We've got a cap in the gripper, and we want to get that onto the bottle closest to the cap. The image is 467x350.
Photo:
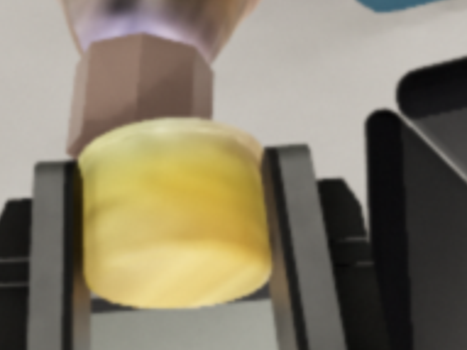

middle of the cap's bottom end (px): [170, 163]
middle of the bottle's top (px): [137, 156]
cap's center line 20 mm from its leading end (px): [177, 271]
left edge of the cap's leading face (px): [77, 166]
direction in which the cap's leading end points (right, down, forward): [-0.03, -0.89, 0.45]
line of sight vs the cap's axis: 64°
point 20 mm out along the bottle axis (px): [128, 261]
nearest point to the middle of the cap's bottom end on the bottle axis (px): [135, 174]
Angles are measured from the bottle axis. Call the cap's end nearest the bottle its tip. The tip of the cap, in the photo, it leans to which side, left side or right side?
left
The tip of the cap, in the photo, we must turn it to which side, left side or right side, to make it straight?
right
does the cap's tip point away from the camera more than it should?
yes
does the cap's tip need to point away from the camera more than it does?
no
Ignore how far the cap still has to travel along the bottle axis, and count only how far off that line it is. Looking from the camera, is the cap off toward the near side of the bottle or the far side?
Near side
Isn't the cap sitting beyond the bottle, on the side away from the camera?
No
